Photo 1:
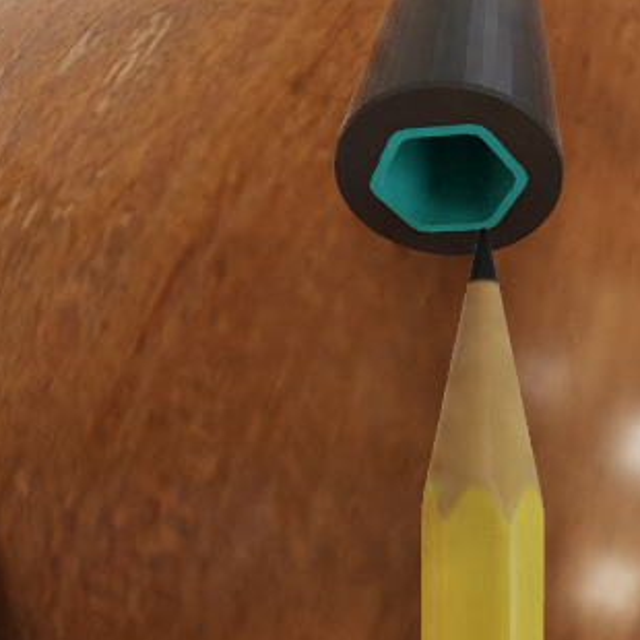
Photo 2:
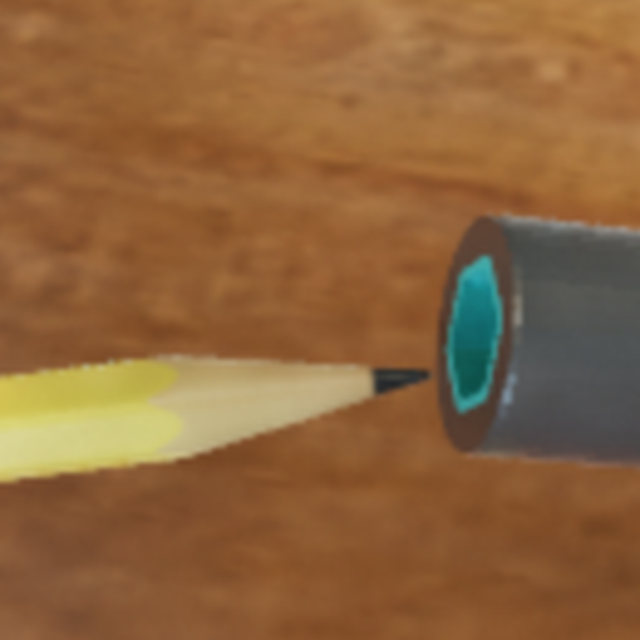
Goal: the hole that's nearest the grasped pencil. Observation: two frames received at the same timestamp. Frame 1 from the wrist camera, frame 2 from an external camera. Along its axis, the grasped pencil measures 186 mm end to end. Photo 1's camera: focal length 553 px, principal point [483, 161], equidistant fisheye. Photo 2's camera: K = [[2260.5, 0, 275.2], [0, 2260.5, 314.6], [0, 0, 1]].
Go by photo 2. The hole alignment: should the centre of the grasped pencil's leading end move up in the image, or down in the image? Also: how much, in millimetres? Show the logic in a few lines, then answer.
Leading end at [433, 374], hole at [473, 334]
Gap along the axis ≈ 2.9 mm
Pushed straight in, it lands at [470, 377]
Its miss has a component of 43.6 px down in the image
Scale that way ≈ 13.95 px/mm
Offset = 43.6 / 13.95 = 3.1 mm
=> up, 3.1 mm
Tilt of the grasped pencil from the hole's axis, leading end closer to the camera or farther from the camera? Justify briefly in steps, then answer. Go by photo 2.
If it were straight, the grasped pencil would be seen about 73° from end-on
It's seen about 88° from end-on
Its back end leans 88 - 73 = 15° farther from the camera, so its leading end points closer to the camera
=> closer
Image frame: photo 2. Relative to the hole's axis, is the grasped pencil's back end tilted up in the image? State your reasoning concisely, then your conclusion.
Leading end at [433, 374]
30 mm back along its center line: [17, 426]
If it were straight, that would be at [14, 336]
The difference has a component of 93.3 px down in the image
At about 14.28 px/mm, that's 93.3 / 14.28 = 6.5 mm
Its back end leans asin(6.5 / 30) = 13° that way, so its leading end points up in the image
=> no
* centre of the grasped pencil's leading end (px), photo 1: [483, 227]
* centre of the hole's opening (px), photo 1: [447, 183]
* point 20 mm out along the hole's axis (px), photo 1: [423, 448]
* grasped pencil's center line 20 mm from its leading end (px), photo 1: [481, 512]
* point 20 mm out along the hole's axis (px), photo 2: [201, 308]
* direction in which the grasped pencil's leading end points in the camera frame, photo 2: [0.99, -0.13, -0.04]
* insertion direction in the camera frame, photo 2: [0.97, 0.09, 0.23]
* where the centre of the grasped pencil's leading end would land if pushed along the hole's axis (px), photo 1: [484, 198]
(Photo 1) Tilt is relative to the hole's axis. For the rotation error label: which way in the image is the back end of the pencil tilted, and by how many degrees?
Right, 2°
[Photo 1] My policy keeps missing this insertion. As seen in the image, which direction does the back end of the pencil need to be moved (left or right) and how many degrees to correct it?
Left, 2 degrees
